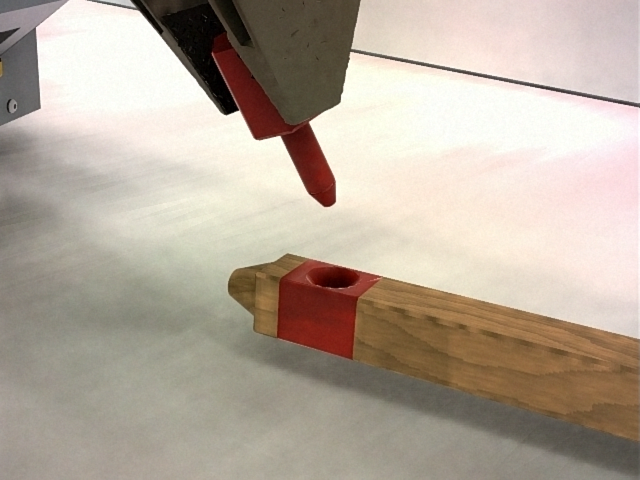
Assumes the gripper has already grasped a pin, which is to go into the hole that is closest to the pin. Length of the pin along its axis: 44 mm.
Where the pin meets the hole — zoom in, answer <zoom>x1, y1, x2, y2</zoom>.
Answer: <zoom>180, 60, 460, 340</zoom>
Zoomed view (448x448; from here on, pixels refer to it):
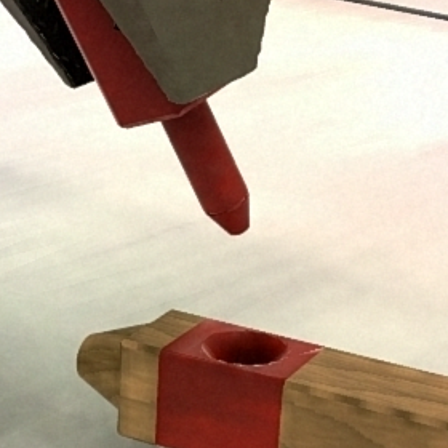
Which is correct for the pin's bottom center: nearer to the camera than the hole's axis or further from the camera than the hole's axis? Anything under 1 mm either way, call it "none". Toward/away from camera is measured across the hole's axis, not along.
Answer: nearer
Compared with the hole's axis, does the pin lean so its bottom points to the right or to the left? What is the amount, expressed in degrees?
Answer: right, 26.4 degrees
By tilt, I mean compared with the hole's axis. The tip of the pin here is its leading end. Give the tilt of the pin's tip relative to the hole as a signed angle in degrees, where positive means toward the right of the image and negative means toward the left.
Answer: +26.4°
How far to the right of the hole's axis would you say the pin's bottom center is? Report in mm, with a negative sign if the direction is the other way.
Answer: -1.7
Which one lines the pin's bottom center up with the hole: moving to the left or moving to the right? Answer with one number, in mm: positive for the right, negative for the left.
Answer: 1.7
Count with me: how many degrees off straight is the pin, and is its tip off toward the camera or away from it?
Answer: 7.6 degrees, away from the camera.
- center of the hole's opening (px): (244, 347)
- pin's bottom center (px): (240, 230)
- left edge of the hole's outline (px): (205, 345)
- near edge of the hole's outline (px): (243, 363)
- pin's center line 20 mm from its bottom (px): (182, 108)
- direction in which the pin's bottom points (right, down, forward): [0.40, 0.82, 0.42]
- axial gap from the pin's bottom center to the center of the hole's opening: 18.8 mm
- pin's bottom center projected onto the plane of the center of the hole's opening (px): (232, 352)
